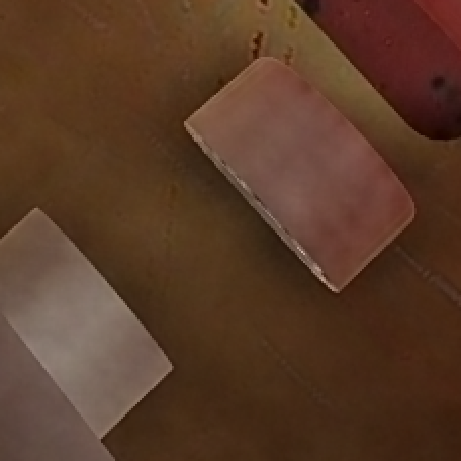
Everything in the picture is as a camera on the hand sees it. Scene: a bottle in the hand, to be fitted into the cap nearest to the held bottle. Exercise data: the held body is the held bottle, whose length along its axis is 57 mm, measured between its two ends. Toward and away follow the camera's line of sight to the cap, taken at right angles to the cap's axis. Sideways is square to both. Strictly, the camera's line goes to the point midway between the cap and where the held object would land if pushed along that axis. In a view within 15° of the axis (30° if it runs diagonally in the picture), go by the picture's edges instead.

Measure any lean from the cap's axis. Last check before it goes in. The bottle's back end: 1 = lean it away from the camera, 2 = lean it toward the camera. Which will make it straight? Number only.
1
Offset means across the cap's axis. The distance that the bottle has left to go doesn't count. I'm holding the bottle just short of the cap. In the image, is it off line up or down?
up
